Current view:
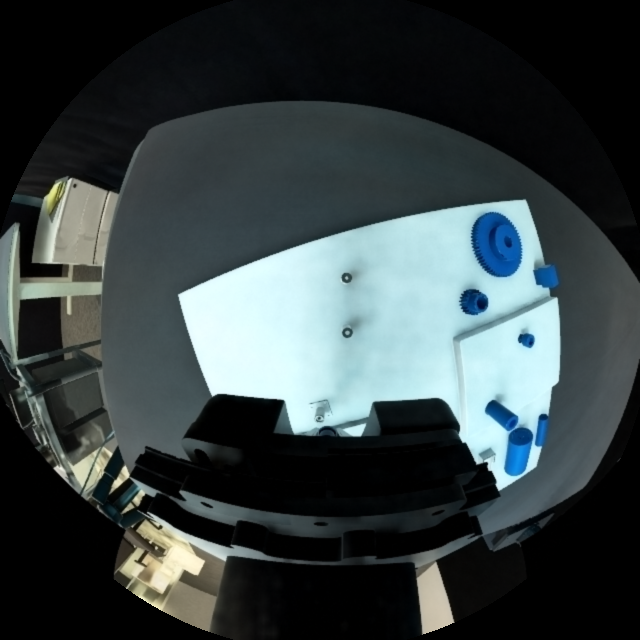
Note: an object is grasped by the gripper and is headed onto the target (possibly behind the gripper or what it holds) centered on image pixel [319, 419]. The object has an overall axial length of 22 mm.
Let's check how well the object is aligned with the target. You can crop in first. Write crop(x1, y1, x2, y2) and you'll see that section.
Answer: crop(270, 370, 370, 470)
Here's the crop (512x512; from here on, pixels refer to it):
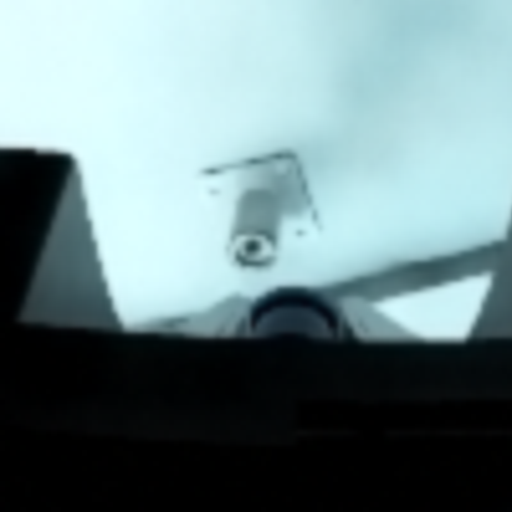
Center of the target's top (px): (252, 252)
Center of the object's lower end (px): (293, 326)
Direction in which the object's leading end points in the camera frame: [0.06, 0.02, 1.00]
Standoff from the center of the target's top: 20.6 mm
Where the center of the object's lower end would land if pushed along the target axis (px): (297, 256)

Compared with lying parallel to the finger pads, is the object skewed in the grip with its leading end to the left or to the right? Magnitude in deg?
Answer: Can't tell exactly from this view: probably between 20° left and 27° right. I'd look again from closer, or from another side.
